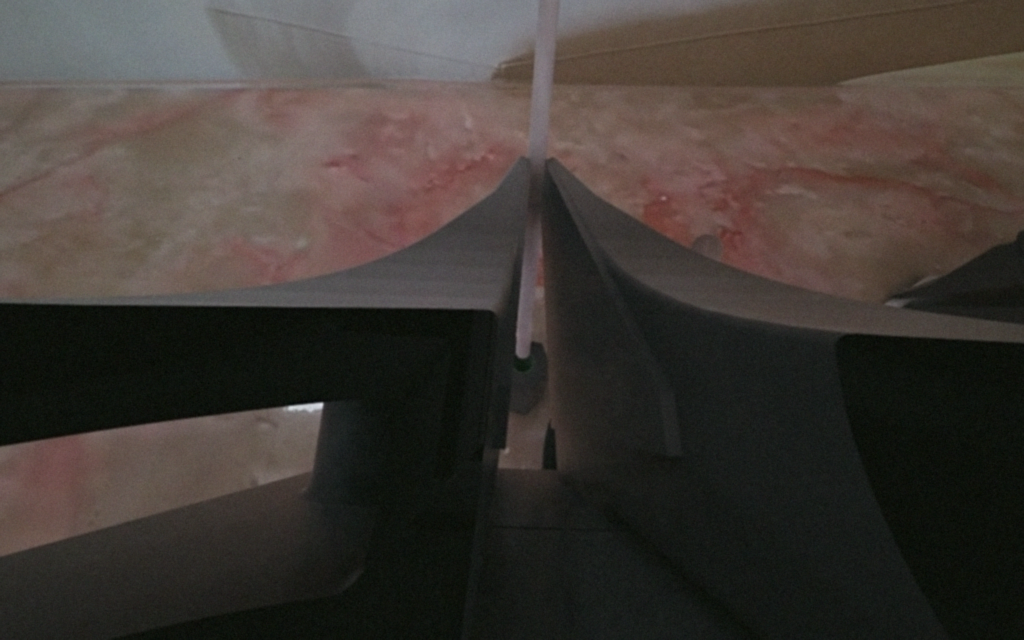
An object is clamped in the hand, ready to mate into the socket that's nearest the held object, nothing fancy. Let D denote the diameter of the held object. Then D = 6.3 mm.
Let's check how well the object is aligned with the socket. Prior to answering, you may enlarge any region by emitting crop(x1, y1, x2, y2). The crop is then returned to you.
crop(450, 310, 550, 410)
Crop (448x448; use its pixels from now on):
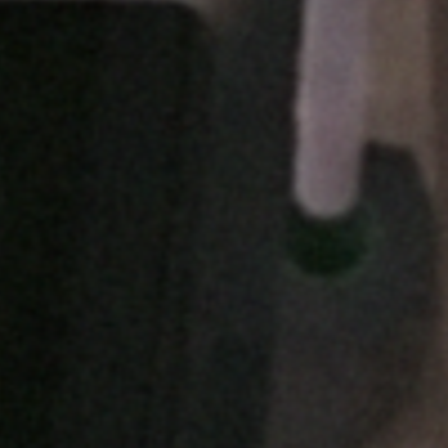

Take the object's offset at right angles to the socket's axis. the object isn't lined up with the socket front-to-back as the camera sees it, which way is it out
forward, toward the camera

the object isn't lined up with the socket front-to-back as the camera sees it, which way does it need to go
back, away from the camera

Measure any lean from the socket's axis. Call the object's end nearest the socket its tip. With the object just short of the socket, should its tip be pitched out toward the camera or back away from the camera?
Back away from the camera

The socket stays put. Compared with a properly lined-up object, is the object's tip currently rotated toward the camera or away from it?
The tip is rotated 9.7° toward the camera.

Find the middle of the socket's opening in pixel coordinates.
(324, 232)

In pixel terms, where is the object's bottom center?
(325, 204)

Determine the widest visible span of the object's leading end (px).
52

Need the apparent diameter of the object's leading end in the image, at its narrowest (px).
43

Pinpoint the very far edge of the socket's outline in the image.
(330, 189)

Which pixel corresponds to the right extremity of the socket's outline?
(372, 238)

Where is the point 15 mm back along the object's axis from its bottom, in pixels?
(331, 115)

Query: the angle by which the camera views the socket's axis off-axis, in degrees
24.0

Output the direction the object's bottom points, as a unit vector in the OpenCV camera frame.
[-0.02, 0.64, 0.77]

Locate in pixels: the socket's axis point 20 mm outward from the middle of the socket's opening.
(334, 150)

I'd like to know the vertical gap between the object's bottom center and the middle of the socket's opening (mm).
11.2

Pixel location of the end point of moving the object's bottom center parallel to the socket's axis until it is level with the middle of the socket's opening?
(320, 247)

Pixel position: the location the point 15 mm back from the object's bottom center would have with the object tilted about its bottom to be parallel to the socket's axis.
(333, 138)
